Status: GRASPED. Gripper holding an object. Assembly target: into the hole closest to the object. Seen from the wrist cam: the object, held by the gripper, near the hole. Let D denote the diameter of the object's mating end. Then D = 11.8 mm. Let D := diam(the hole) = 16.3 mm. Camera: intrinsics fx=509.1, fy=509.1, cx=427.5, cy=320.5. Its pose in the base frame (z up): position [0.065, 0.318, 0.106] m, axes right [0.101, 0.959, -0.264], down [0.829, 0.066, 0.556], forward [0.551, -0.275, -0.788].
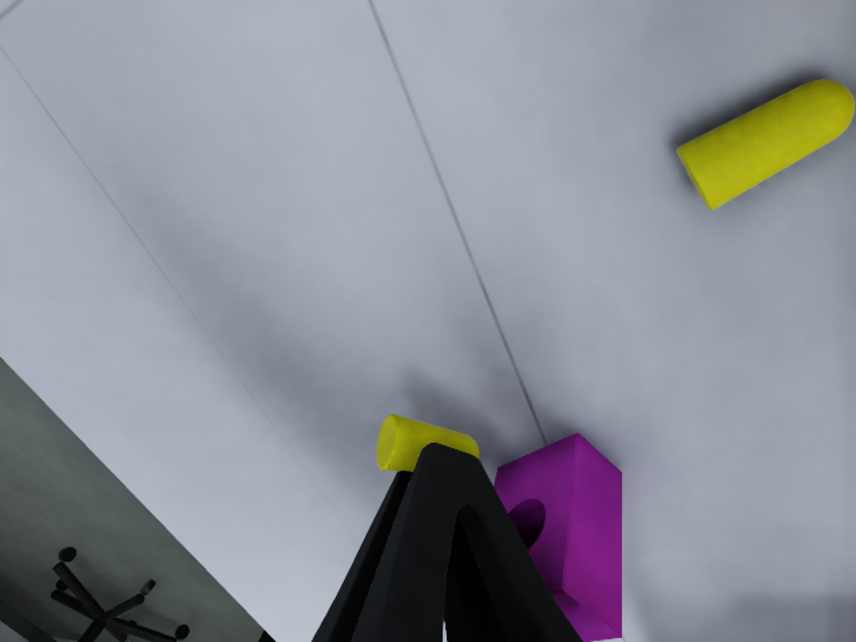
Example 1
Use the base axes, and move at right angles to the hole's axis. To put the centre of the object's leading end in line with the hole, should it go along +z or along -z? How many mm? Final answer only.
5 mm +z
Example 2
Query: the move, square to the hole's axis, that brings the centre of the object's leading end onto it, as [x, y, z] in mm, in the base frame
[2.4, -2.6, 5.1]
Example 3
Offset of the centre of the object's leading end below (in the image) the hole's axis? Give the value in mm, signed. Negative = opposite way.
-6
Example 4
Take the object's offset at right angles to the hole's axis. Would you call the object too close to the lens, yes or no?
No
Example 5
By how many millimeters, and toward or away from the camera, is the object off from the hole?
1 mm away from the camera.
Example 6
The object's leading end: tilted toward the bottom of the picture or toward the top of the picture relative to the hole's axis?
Up
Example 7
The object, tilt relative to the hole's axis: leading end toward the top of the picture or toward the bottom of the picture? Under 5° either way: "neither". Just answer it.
Up
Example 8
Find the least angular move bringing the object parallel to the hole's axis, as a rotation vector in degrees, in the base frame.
[15, -17, -14]
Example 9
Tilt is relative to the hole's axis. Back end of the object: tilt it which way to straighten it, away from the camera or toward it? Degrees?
Away from the camera, 6°
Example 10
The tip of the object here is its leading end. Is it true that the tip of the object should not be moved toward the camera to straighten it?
No
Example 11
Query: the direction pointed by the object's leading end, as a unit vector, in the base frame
[0.49, 0.78, -0.38]
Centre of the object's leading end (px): x=476, y=457
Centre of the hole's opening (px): x=521, y=526
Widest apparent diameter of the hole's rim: 65 px
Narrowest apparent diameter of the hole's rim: 38 px
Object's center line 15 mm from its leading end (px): x=422, y=448
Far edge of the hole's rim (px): x=507, y=514
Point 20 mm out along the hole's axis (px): x=466, y=481
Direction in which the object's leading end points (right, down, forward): [0.90, 0.25, 0.36]
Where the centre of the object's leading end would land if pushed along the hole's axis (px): x=533, y=505
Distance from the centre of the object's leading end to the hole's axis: 6 mm
